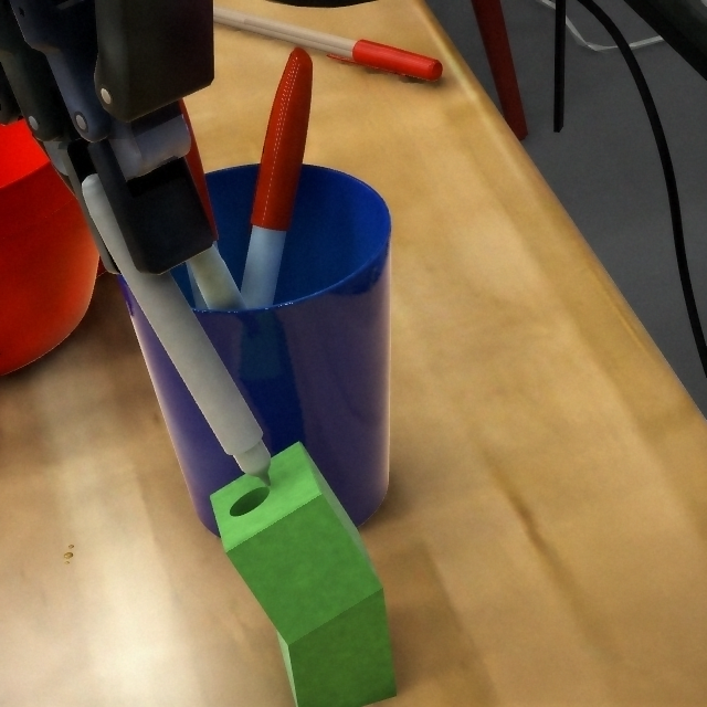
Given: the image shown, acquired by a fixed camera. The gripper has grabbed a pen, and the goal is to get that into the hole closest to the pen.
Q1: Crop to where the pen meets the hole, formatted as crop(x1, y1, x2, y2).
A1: crop(100, 360, 320, 580)
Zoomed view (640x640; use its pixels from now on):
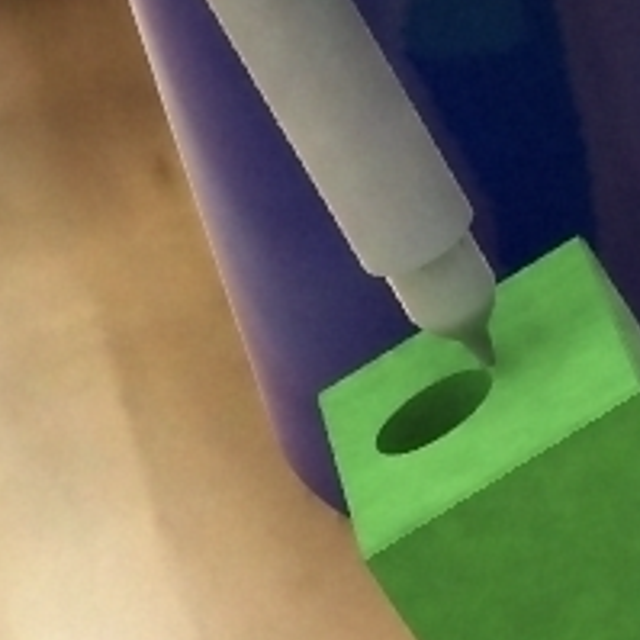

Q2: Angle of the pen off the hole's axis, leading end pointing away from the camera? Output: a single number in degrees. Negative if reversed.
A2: +5

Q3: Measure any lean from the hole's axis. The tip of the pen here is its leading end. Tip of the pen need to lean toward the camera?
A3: Yes

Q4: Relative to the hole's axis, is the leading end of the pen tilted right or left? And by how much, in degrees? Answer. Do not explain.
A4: 3 deg left

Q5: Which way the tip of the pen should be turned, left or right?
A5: It should be turned to the right.

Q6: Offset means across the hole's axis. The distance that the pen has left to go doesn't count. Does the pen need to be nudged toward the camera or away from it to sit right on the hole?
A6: Toward it

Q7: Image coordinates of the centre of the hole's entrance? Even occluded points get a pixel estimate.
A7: [434, 411]

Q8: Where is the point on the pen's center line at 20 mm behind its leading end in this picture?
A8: [394, 195]

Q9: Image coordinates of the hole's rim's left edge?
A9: [376, 449]

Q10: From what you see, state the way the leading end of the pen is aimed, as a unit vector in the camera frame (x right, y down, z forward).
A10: [0.43, 0.80, 0.41]

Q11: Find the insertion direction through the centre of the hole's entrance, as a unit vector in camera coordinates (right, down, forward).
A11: [0.50, 0.80, 0.34]

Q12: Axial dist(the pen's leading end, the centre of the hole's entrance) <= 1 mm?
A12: yes
